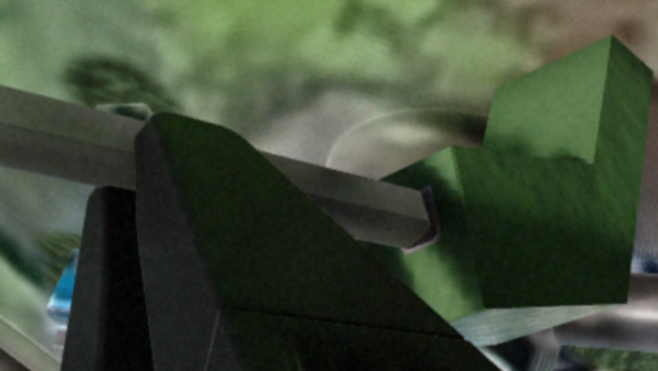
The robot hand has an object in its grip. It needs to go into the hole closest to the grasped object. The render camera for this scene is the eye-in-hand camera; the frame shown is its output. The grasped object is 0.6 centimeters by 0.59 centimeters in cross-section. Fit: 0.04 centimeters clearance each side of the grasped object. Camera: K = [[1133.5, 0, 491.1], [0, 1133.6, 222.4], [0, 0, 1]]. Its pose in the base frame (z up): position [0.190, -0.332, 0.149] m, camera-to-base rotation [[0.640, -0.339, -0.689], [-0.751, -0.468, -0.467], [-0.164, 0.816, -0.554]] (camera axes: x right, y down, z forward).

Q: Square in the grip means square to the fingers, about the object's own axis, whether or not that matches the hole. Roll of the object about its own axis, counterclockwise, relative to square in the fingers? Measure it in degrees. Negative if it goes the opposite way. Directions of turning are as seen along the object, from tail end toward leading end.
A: -6

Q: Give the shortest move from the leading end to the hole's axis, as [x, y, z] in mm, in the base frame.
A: [-1.6, 0.6, -0.6]

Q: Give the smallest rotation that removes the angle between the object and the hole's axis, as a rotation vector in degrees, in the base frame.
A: [8, 0, -2]

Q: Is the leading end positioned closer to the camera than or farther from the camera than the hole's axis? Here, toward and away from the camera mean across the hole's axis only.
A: closer

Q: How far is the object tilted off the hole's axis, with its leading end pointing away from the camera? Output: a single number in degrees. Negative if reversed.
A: -5

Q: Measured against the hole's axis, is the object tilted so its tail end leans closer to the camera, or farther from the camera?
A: farther

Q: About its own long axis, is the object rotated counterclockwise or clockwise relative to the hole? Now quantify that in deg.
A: counterclockwise, 14°
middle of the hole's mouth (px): (415, 221)
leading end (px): (415, 222)
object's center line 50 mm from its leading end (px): (54, 141)
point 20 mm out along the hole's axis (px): (302, 215)
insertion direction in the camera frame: [0.63, 0.03, 0.77]
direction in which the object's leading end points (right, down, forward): [0.68, 0.16, 0.71]
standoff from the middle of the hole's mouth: 2 mm
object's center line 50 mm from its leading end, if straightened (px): (67, 204)
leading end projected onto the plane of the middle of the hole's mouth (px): (425, 223)
